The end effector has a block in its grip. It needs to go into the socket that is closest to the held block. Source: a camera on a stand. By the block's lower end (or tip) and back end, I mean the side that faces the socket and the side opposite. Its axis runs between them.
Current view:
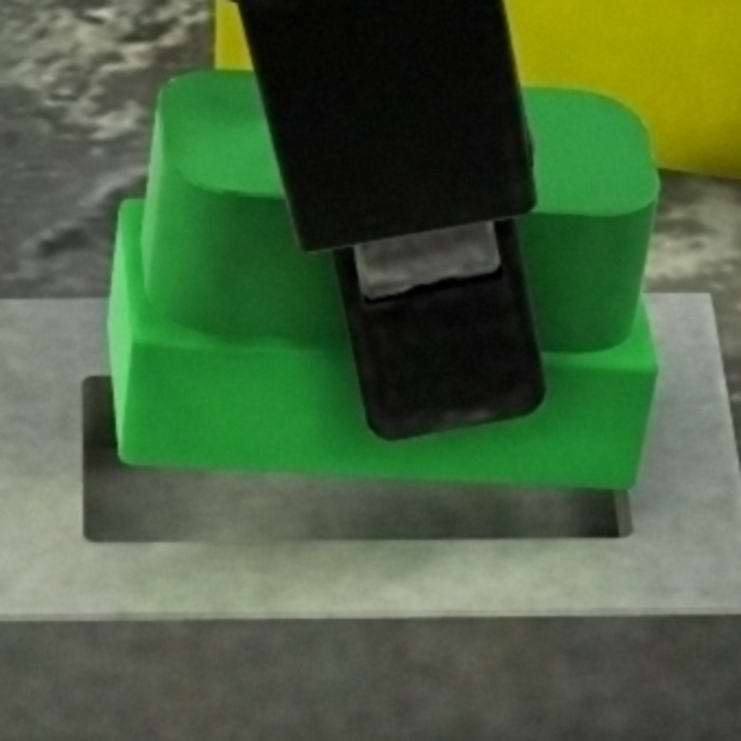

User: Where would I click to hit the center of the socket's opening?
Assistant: [352, 455]
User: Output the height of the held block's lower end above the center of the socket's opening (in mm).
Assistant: 7 mm
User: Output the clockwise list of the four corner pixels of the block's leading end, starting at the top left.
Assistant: [106, 318], [605, 344], [637, 491], [119, 465]
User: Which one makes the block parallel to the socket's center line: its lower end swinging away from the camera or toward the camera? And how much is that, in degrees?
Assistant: away, 1°
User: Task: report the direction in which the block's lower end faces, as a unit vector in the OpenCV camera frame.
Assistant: [-0.10, 0.82, 0.56]
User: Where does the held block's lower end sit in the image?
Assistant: [368, 403]
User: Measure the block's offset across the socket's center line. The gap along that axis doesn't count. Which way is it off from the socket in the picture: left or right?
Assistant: Right
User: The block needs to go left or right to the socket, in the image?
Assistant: Left
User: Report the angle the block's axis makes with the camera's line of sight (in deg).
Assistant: 56°
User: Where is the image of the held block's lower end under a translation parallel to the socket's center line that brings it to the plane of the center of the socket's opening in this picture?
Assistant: [366, 449]
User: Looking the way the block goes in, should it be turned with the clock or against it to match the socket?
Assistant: With it
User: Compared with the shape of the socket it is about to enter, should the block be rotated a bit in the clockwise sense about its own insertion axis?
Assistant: Yes
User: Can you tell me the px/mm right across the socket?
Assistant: 8.1
